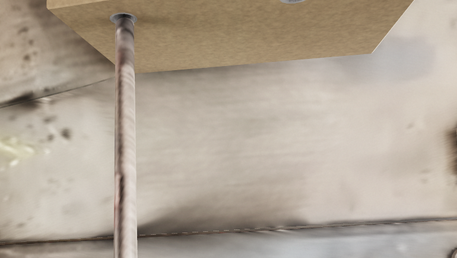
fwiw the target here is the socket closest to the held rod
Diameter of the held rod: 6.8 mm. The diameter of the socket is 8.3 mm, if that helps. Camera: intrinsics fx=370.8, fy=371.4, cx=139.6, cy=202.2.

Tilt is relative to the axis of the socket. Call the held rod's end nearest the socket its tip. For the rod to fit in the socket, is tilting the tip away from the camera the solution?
No
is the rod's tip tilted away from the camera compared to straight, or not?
yes
